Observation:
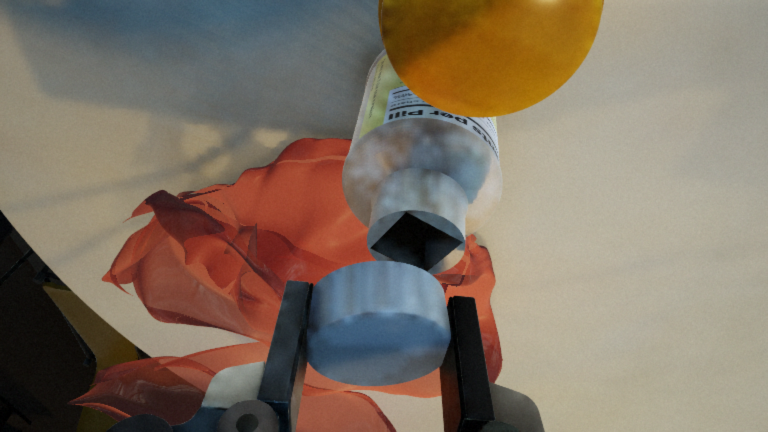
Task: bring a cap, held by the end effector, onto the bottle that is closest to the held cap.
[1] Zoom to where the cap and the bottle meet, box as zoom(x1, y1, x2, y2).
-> zoom(270, 150, 530, 410)
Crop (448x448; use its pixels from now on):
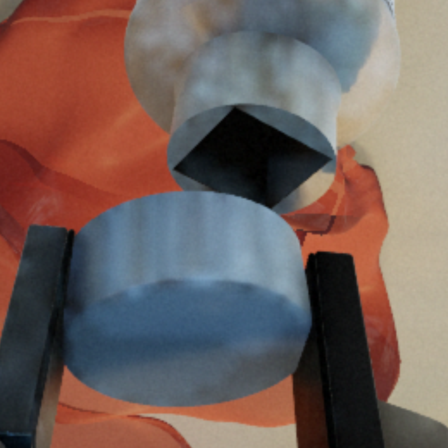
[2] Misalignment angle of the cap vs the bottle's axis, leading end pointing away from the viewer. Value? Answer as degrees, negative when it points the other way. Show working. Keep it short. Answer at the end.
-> If it were straight, the cap would be seen about 56° from end-on
It's seen about 56° from end-on
Its back end leans 56 - 56 = 0°
So: 0
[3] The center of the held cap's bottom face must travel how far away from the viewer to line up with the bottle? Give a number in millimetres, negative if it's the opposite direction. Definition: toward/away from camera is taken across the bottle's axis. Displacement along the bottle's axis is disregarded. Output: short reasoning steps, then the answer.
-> Leading end at (183, 266), bottle at (250, 164)
Gap along the axis ≈ 21.7 mm
Pushed straight on, it lands at (198, 168)
Its miss has a component of 10.5 px away from the viewer
Scale that way ≈ 3.56 px/mm
Offset = 10.5 / 3.56 = 2.9 mm
So: -2.9
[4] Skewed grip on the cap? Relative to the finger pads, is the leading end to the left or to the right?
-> left
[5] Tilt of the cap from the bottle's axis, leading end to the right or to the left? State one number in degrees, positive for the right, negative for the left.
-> -10
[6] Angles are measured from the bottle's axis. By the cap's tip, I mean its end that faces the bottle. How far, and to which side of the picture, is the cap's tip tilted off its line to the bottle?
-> 10° to the left
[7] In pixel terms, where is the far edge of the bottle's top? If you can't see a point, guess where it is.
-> (242, 216)
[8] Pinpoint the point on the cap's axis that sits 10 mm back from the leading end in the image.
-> (186, 318)
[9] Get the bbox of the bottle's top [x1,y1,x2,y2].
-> [166, 103, 336, 216]
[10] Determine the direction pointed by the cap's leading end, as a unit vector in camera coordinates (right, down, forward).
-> [-0.06, -0.71, 0.70]
